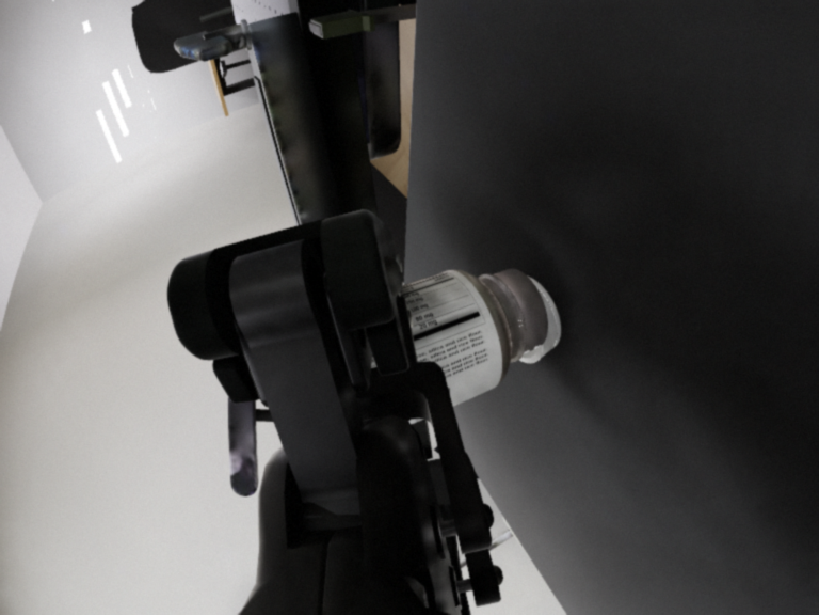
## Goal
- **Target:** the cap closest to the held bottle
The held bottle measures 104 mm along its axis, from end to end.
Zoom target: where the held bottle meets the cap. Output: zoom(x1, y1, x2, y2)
zoom(400, 180, 670, 450)
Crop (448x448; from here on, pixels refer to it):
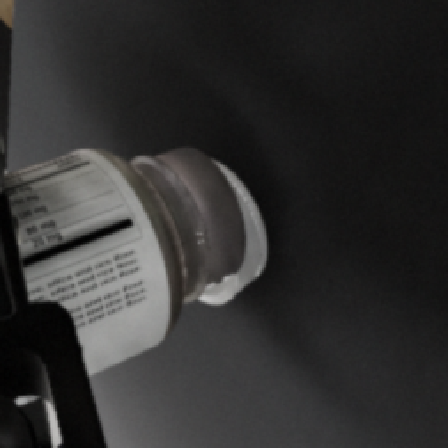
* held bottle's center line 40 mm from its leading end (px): (62, 269)
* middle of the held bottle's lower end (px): (201, 214)
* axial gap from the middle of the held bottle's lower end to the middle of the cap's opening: 2 mm

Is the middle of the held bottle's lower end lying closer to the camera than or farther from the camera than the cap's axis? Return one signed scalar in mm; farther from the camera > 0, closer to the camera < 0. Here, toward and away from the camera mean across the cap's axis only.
-17
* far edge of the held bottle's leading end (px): (173, 230)

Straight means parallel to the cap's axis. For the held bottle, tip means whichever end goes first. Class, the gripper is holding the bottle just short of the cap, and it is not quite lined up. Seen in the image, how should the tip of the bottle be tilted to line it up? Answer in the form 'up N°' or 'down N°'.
up 5.1°

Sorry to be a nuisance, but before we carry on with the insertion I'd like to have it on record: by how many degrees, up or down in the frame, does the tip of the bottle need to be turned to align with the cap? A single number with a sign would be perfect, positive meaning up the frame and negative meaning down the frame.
+5.1°
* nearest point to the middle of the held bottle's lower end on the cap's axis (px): (180, 242)
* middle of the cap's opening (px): (187, 238)
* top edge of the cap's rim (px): (157, 182)
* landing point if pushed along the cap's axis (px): (209, 210)
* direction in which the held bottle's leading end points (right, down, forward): [0.91, -0.31, 0.28]
